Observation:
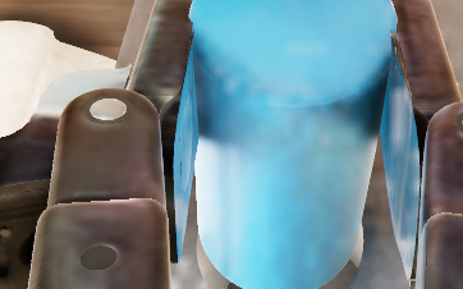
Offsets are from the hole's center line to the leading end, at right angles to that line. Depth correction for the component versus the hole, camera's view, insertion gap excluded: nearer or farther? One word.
nearer
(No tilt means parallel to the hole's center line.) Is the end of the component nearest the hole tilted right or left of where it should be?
left
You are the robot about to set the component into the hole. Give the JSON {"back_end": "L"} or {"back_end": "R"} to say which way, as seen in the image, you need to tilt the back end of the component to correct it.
{"back_end": "L"}
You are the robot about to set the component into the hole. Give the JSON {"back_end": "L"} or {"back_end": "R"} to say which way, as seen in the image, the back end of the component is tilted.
{"back_end": "R"}
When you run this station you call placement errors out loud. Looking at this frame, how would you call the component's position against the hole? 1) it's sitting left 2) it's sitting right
2
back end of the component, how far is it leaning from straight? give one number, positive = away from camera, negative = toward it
+3°
